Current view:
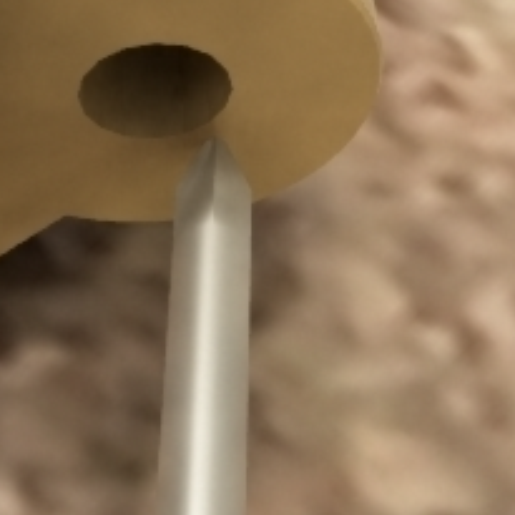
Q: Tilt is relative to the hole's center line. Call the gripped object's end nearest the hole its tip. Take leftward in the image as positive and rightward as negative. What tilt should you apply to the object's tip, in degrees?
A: 6°
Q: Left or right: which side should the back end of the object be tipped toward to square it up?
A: Right
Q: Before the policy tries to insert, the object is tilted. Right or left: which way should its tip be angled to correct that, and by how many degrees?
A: Left, 6 degrees
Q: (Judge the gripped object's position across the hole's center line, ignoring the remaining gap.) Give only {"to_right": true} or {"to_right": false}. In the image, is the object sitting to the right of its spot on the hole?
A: {"to_right": true}
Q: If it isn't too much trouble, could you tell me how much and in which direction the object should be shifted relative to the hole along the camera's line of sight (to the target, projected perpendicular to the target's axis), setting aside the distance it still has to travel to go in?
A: 4 mm toward the camera
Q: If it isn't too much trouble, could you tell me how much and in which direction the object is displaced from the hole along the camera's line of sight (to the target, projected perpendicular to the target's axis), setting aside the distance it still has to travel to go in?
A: 4 mm away from the camera
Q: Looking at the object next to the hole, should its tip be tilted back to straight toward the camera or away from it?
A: Its tip should be tilted back toward the camera.
